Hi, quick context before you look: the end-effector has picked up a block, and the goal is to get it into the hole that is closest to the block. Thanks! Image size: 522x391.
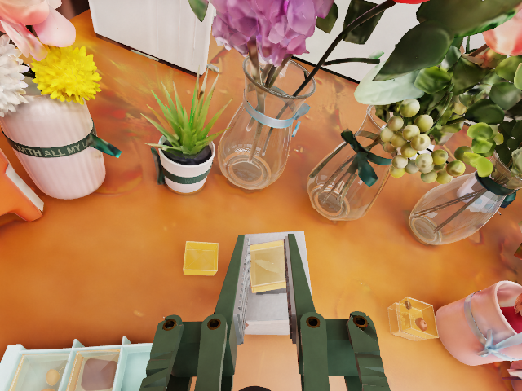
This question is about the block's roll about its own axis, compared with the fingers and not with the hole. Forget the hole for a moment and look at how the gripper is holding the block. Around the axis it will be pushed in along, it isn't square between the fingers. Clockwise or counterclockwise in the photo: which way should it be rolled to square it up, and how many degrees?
clockwise, 8 degrees

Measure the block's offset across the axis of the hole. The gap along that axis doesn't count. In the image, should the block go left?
No

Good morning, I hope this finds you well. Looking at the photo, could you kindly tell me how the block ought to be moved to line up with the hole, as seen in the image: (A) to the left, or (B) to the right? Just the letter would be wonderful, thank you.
B

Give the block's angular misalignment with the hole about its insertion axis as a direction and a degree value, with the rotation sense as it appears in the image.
anticlockwise 6 deg

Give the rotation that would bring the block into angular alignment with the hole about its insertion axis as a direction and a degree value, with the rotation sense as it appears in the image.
clockwise 6 deg

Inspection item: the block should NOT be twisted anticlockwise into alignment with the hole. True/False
True

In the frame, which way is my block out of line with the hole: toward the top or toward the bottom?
top

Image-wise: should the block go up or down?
Down

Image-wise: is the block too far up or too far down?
Too far up
